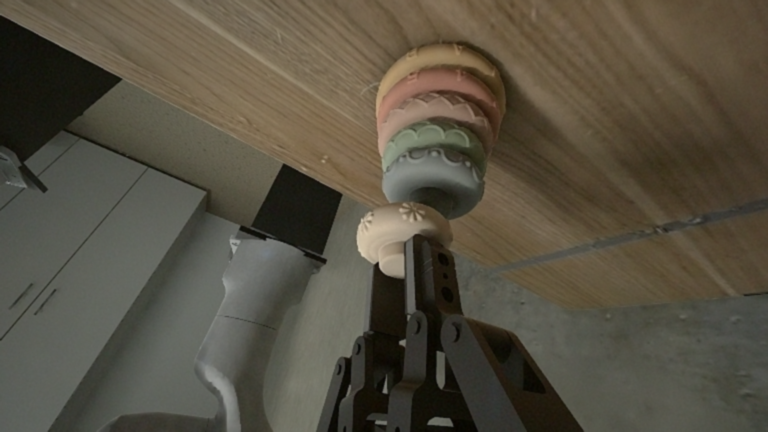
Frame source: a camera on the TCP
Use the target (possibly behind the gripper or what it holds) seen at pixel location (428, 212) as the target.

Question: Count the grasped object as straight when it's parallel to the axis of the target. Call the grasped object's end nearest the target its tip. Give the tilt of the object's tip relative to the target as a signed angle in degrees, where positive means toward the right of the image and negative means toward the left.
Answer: -8.6°

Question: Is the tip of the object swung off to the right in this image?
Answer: No.

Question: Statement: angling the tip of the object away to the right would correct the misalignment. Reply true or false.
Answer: true

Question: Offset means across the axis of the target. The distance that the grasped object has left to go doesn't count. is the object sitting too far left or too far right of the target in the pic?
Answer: too far left

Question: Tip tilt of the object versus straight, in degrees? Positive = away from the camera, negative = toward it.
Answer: +6.6°

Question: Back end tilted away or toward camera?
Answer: toward
